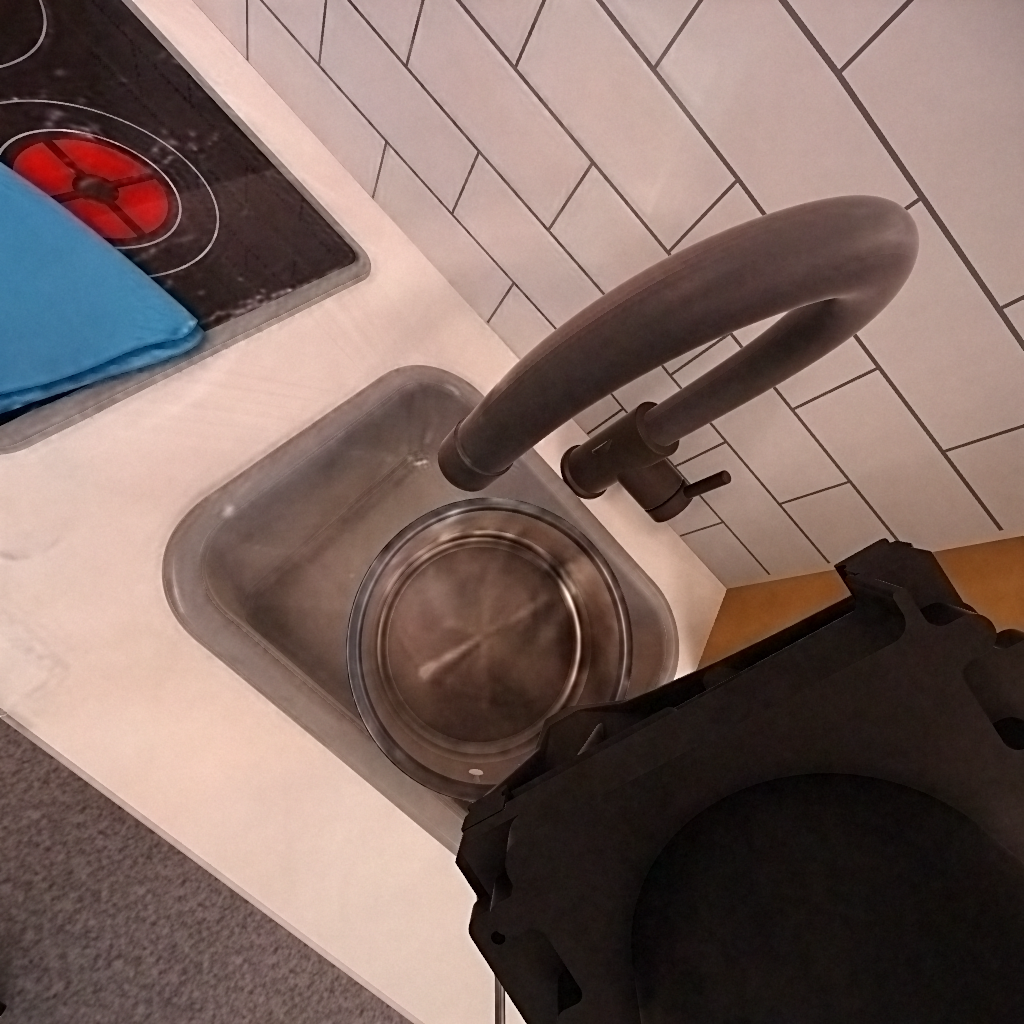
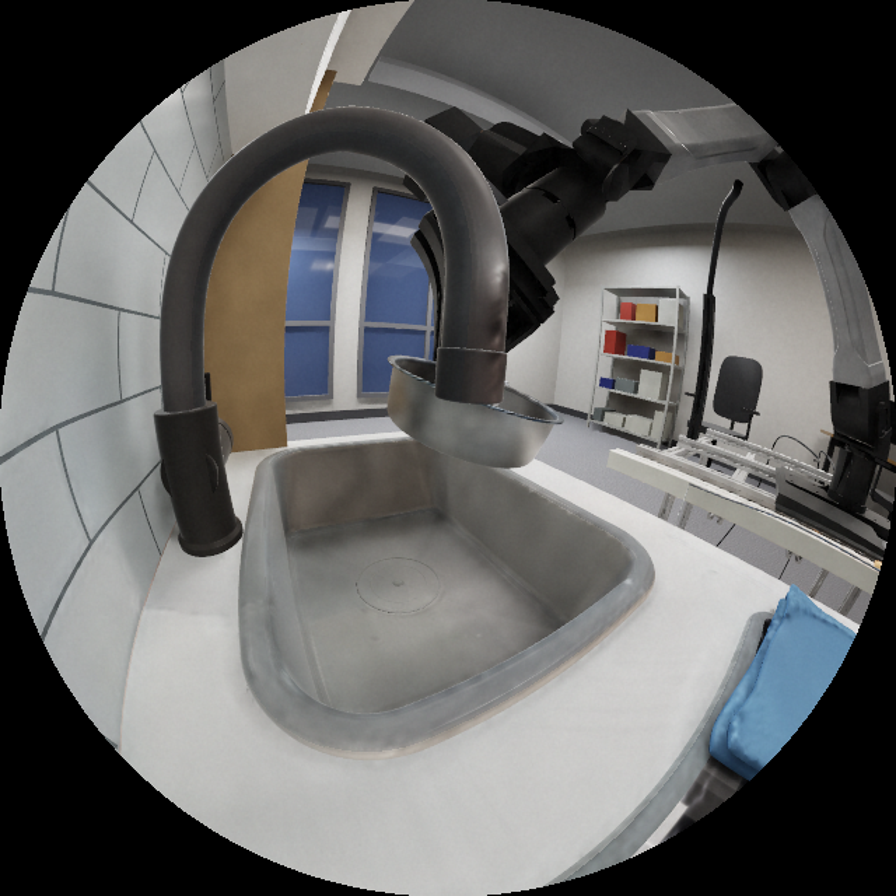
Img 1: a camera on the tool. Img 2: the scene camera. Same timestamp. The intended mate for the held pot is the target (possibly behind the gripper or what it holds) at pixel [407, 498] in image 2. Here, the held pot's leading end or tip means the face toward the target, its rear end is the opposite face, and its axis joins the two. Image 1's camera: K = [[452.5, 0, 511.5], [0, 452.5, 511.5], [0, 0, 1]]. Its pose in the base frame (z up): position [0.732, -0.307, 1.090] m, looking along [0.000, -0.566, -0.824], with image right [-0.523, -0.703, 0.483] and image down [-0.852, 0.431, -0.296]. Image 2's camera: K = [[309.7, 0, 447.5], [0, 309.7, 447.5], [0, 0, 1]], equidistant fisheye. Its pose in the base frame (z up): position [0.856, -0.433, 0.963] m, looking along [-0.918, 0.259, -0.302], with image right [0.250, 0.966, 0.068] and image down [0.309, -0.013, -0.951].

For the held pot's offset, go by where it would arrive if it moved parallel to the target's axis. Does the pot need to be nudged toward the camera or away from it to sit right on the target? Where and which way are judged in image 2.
Toward it

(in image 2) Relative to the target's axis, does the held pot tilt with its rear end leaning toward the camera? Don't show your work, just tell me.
Yes

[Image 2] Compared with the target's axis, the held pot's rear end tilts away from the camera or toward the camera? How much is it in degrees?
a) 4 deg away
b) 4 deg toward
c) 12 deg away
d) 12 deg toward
b

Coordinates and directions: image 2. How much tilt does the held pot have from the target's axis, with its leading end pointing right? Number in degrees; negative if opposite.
-14

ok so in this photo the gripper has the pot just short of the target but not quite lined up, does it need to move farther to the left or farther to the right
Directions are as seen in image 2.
farther to the left

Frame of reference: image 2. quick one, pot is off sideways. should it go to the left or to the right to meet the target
to the left

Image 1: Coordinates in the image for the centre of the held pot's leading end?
(484, 638)

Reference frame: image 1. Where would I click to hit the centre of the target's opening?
(491, 601)

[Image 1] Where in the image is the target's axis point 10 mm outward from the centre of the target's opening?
(500, 598)

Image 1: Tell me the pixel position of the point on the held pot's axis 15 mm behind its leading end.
(492, 636)

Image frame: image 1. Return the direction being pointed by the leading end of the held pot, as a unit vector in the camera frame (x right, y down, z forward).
[-0.25, 0.29, 0.92]

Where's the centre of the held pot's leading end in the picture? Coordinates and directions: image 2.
(460, 432)

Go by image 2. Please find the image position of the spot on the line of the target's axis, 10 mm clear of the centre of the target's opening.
(407, 482)

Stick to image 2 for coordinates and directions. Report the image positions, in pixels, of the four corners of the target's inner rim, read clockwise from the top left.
(266, 452), (439, 435), (655, 556), (286, 739)

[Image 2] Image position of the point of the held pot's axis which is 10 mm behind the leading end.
(466, 416)

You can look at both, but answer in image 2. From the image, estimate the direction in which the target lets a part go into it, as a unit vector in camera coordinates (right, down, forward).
[-0.07, 0.95, 0.30]

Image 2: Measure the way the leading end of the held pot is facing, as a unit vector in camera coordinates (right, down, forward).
[-0.31, 0.88, 0.35]

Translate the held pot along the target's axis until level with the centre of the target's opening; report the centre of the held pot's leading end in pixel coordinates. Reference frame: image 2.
(455, 492)

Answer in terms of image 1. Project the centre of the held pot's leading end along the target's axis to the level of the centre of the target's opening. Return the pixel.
(450, 643)
